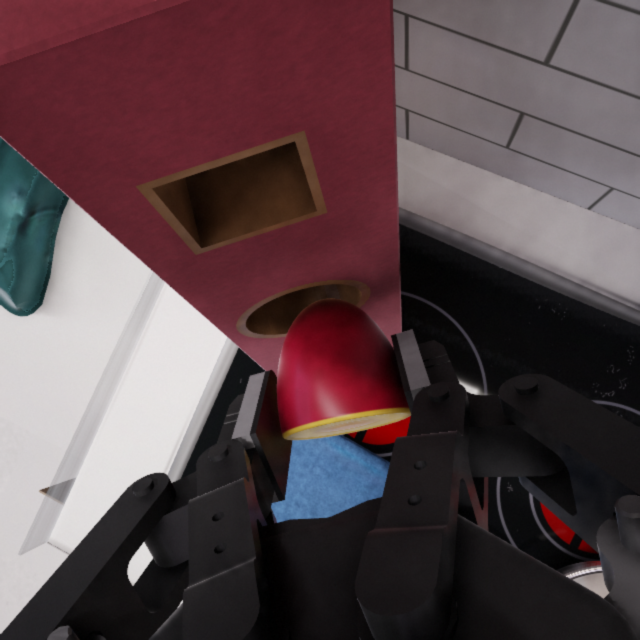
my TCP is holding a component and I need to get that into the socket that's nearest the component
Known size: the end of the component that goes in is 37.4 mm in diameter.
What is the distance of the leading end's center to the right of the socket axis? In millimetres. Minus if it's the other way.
+6.9

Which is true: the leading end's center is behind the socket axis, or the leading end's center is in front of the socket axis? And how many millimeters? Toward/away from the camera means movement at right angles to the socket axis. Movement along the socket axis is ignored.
in front, 6.0 mm

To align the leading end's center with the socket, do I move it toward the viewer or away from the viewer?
away

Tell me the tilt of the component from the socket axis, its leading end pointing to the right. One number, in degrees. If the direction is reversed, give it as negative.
+5

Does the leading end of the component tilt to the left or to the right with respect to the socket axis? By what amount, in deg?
right, 5°

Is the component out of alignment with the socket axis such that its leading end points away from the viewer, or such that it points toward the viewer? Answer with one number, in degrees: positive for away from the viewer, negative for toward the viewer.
-1

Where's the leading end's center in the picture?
(323, 300)

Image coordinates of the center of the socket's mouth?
(304, 311)

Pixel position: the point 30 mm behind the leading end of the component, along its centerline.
(342, 394)

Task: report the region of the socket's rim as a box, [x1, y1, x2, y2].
[245, 284, 361, 334]

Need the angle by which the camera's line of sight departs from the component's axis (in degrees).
72°

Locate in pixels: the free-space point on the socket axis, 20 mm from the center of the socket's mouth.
(320, 369)

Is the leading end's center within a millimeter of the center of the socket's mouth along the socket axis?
yes

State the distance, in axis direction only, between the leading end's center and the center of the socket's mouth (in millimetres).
0.6 mm

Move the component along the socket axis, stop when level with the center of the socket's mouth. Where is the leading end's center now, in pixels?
(323, 299)
